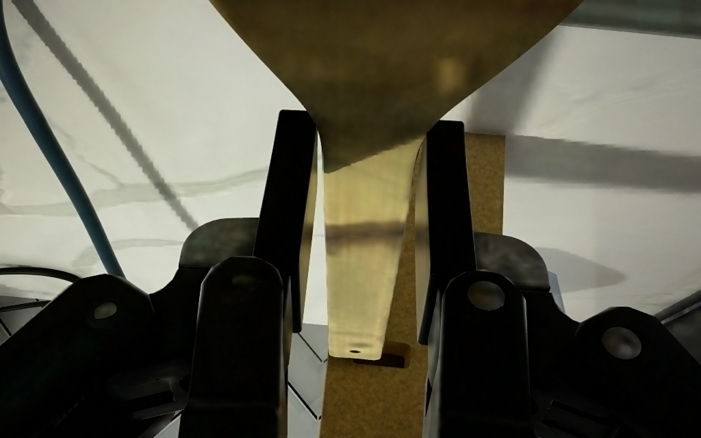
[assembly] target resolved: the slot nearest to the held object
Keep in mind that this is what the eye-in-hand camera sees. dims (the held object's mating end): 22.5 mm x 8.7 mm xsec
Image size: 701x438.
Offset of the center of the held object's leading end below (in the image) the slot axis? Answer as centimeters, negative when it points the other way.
-0.09
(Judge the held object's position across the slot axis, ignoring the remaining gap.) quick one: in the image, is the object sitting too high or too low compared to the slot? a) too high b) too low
a
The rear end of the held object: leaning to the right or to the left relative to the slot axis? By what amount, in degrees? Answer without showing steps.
0°
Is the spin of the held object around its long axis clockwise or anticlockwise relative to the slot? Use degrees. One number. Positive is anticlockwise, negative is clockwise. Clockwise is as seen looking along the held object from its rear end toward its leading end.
1
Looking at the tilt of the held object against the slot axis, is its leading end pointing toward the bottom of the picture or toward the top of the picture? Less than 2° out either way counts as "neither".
Down
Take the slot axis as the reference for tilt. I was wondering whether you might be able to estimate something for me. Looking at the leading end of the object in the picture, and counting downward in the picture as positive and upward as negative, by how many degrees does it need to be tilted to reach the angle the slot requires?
-4°
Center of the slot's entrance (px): (381, 353)
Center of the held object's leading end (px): (355, 349)
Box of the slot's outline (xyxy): [352, 339, 410, 368]
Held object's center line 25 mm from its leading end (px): (356, 335)
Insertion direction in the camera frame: [-0.01, 0.32, 0.95]
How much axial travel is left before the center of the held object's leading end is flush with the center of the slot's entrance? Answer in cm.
Can't tell exactly when looking along the axis: probably 0.00 to 0.90 cm. A side view would help.
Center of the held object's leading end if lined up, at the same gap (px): (382, 352)
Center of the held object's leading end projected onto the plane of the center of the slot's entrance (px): (355, 350)
